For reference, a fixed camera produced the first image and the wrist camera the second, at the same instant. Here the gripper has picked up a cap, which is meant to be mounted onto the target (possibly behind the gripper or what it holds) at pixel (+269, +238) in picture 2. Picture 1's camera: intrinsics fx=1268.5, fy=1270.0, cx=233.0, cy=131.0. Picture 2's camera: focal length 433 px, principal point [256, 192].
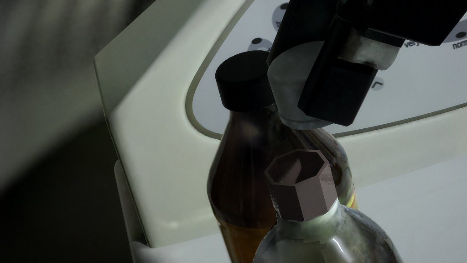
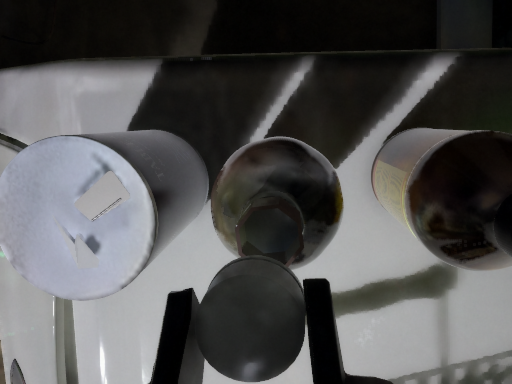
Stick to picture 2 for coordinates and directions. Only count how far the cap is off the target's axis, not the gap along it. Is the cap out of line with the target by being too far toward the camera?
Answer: No

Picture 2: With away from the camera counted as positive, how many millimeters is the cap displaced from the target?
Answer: 15 mm

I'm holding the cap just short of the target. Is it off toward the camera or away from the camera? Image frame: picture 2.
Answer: It's off away from the camera.

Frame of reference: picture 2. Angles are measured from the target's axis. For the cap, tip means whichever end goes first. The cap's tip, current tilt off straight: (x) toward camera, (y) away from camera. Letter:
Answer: y

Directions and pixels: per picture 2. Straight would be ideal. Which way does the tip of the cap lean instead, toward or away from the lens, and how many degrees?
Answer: Away from the lens, 4°
